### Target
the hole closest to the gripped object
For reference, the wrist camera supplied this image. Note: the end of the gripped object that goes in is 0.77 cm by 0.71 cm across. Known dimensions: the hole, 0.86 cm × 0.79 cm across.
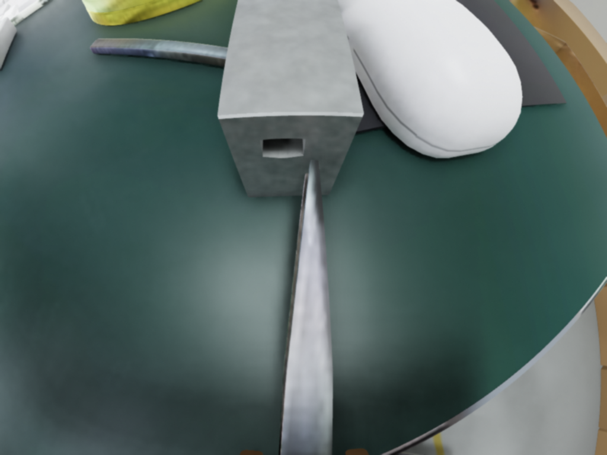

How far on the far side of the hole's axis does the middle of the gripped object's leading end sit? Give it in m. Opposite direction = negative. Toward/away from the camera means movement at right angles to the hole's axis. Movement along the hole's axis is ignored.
0.005
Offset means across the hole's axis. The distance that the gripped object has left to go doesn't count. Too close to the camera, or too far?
Too far.
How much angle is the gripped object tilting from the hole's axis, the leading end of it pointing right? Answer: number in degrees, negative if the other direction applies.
4
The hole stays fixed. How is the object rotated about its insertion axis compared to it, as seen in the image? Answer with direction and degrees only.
clockwise 6 degrees
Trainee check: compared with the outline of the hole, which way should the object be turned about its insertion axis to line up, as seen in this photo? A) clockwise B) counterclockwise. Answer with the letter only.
B
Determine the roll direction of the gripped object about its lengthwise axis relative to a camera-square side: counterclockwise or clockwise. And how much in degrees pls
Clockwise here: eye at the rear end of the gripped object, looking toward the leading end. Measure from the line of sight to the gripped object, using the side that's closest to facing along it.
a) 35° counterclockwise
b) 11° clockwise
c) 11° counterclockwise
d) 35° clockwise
b
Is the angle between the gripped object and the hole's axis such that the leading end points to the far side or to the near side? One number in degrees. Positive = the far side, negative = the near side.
3
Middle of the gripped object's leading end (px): [311, 168]
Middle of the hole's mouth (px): [282, 148]
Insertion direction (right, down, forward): [-0.05, -0.97, 0.22]
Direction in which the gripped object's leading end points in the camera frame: [0.03, -0.96, 0.28]
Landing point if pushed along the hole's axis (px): [310, 158]
